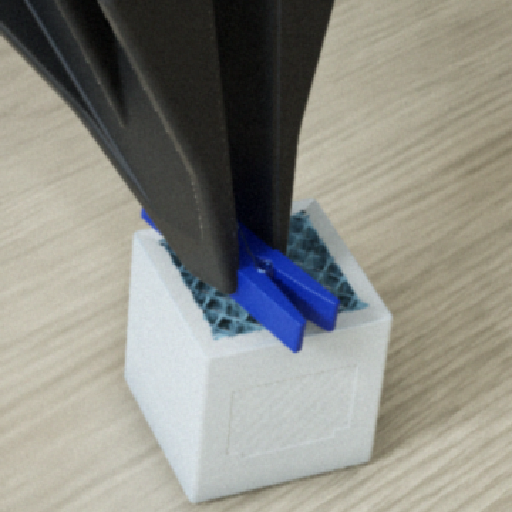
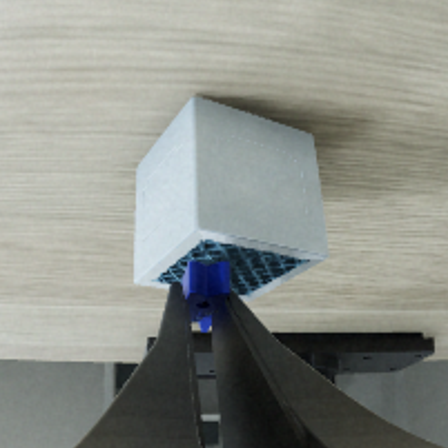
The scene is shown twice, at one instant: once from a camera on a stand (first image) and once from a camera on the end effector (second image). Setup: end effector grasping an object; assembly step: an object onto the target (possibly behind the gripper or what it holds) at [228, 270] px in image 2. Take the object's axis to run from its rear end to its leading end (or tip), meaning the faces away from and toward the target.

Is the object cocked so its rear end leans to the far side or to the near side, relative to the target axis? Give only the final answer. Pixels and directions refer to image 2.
far side
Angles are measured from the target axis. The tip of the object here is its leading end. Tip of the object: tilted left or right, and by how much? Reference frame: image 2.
Right by 1.6°
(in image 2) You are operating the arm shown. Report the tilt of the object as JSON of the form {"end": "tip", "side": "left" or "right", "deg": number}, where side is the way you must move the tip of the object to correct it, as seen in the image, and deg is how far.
{"end": "tip", "side": "left", "deg": 1.6}
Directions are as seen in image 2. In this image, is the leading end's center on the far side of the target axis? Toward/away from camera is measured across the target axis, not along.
no
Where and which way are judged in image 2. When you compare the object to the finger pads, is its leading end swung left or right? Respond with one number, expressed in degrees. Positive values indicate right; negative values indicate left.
0.1
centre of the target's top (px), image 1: [262, 274]
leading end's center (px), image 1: [233, 275]
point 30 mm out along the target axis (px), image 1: [275, 150]
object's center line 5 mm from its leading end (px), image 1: [236, 256]
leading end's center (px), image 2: [197, 285]
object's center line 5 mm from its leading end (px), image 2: [197, 304]
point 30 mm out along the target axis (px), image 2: [232, 382]
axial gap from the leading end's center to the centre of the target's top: 4 mm
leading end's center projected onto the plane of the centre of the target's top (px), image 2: [196, 270]
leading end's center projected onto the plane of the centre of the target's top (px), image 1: [231, 292]
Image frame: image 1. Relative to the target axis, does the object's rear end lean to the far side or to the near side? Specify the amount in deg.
near side, 3.8°
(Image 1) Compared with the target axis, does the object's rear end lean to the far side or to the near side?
near side
